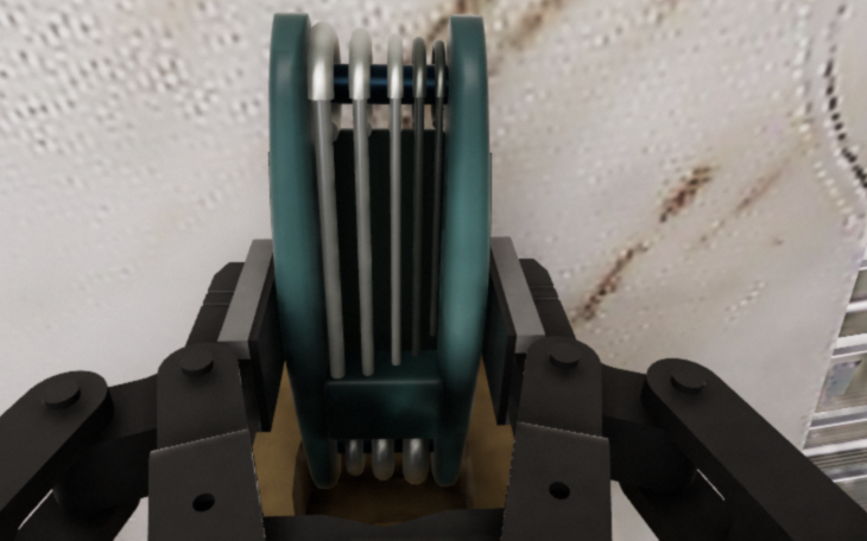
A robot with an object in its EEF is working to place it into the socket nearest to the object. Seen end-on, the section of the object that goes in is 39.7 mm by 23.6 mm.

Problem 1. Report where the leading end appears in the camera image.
x=386, y=469
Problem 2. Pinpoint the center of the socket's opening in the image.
x=383, y=470
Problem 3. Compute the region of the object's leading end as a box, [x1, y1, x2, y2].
[316, 451, 455, 489]
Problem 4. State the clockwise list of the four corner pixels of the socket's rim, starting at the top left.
x=298, y=429, x=464, y=419, x=480, y=516, x=288, y=529
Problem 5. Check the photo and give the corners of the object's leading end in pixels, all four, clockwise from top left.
x=320, y=453, x=451, y=451, x=455, y=486, x=316, y=489
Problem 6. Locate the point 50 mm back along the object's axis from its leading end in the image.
x=384, y=312
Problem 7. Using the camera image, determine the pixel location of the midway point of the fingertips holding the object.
x=383, y=285
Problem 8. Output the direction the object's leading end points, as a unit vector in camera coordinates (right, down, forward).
[-0.02, 0.85, 0.52]
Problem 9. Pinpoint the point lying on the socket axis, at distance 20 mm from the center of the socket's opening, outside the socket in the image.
x=381, y=418
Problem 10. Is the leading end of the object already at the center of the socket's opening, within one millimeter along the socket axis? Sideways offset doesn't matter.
yes
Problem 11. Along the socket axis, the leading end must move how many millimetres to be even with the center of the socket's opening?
0.5 mm
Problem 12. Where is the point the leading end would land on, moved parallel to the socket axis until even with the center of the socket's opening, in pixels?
x=386, y=470
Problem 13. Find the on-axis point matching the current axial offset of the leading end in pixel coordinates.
x=383, y=468
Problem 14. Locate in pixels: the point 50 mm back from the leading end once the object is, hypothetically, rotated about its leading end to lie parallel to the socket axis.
x=379, y=322
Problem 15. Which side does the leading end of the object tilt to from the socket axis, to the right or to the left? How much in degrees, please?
left, 1.2°
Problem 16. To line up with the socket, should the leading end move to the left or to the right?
left
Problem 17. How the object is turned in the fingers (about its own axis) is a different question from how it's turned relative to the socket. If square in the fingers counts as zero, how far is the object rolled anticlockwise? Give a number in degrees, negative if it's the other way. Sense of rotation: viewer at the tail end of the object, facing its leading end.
-1.1
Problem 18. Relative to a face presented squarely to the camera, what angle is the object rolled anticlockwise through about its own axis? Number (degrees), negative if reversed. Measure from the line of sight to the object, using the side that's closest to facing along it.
-1.3
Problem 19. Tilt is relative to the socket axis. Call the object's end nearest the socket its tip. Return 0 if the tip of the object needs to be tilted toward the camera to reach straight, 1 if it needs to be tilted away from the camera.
1
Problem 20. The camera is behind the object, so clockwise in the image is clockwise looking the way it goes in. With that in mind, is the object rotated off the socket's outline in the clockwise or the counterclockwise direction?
It's rotated off in the clockwise direction.
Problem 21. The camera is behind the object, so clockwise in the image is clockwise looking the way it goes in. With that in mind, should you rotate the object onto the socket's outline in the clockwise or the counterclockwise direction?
Rotate it in the counterclockwise direction.
